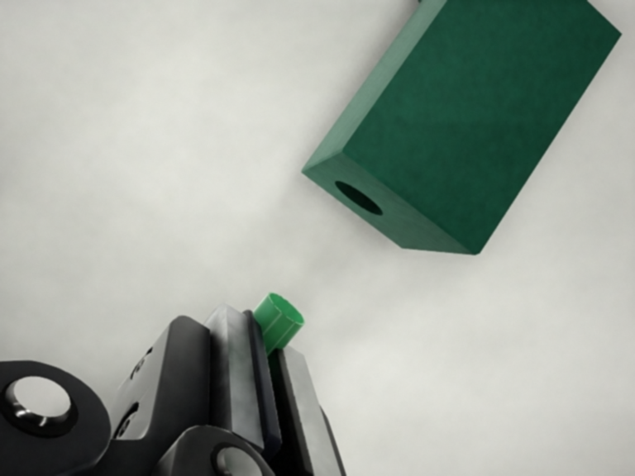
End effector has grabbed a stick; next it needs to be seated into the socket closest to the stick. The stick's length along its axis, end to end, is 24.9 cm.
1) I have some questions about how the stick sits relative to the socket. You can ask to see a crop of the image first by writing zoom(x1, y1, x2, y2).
zoom(220, 150, 430, 360)
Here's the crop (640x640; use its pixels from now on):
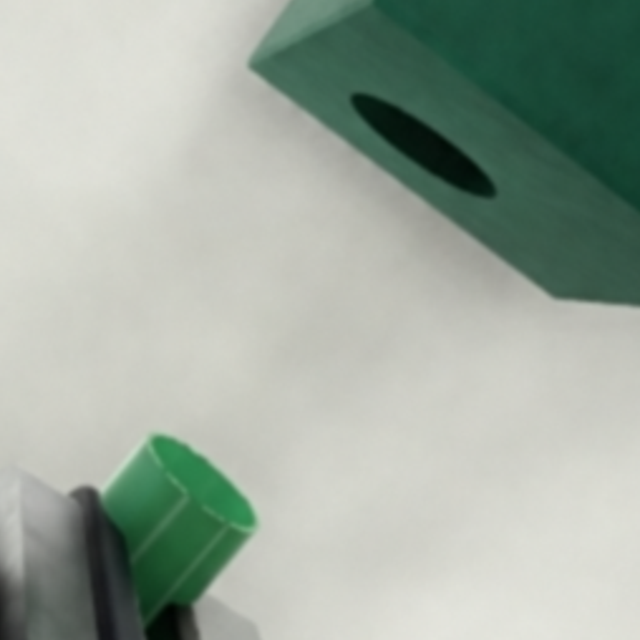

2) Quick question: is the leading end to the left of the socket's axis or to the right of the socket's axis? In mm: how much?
right, 0.6 mm

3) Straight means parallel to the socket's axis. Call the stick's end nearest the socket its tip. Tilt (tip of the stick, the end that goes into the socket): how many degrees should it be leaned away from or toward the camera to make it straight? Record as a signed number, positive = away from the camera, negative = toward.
14.8°

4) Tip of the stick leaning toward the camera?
Yes

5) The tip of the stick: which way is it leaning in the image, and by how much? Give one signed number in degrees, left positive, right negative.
-6.0°

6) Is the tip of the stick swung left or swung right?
It's swung right.

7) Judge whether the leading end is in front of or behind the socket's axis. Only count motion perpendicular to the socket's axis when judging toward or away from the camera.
in front

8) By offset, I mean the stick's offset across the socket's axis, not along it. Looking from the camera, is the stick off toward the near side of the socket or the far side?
Near side

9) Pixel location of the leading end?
(203, 481)

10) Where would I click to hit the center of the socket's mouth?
(423, 146)

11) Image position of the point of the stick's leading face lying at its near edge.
(190, 497)

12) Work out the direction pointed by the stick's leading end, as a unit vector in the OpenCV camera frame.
[0.64, -0.75, -0.14]

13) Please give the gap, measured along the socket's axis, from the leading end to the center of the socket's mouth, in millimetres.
22.9 mm

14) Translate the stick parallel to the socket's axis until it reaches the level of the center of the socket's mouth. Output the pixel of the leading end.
(436, 144)
